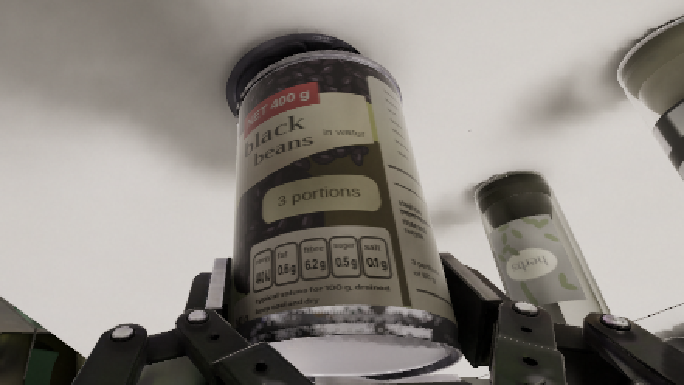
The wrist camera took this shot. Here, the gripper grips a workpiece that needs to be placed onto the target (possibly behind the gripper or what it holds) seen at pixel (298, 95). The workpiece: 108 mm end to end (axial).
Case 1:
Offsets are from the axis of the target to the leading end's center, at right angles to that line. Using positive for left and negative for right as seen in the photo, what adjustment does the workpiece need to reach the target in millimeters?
+7.6 mm
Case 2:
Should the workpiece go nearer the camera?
Yes
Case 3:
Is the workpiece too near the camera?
No
